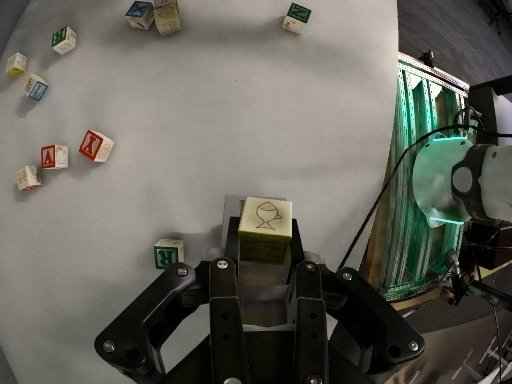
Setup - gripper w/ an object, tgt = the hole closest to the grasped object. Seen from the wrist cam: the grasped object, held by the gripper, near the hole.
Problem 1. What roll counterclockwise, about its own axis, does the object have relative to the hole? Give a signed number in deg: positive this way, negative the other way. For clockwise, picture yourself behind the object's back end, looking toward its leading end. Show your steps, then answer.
Across its leading end, its midline runs from x=241, y=242 to x=284, y=248
Matched to the hole, that would run from x=240, y=245 to x=284, y=245
So it's rolled about 9° clockwise
=> -9
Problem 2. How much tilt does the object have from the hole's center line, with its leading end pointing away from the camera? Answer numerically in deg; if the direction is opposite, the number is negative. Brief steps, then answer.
If it were straight, the object would be seen about 46° from end-on
It's seen about 39° from end-on
Its back end leans 46 - 39 = 7° toward the camera, so its leading end points away from the camera
=> 7
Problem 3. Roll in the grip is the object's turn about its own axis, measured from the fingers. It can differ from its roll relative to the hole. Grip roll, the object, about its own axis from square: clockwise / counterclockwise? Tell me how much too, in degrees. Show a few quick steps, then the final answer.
Across its leading end, its midline runs from x=241, y=242 to x=284, y=248
Square in the fingers, that would run from x=240, y=244 to x=284, y=246
So it's rolled about 6° clockwise
=> clockwise, 6 degrees
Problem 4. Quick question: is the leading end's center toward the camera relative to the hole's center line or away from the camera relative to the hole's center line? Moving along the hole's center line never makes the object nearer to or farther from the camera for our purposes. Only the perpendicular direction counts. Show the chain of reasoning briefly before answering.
Leading end at x=262, y=245, hole at x=261, y=249
Gap along the axis ≈ 11.8 mm
Pushed straight in, it lands at x=260, y=257
Its miss has a component of 8.6 px toward the camera
Scale that way ≈ 0.97 px/mm
Offset = 8.6 / 0.97 = 8.9 mm
=> toward
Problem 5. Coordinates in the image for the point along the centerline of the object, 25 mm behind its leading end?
x=266, y=220
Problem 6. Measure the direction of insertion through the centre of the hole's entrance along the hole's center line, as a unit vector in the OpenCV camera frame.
[-0.09, 0.86, 0.51]
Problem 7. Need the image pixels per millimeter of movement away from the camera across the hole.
0.9
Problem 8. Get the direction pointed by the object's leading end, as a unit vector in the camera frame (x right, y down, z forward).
[-0.08, 0.78, 0.62]
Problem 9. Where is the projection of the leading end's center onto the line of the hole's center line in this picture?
x=263, y=237
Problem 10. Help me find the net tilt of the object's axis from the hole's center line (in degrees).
8 degrees
